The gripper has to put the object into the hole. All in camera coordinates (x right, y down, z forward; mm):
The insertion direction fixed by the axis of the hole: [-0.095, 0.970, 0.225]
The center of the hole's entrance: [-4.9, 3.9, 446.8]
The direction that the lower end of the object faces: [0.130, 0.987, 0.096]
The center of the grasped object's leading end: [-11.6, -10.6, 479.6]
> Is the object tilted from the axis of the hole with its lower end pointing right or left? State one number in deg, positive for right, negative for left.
+13
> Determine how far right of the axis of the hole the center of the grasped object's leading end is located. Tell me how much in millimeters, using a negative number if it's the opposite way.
-7.5
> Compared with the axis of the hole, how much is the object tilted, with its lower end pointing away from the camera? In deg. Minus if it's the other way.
-8
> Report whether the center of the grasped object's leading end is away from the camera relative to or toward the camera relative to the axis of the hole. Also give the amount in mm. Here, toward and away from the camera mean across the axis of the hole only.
away, 35.2 mm
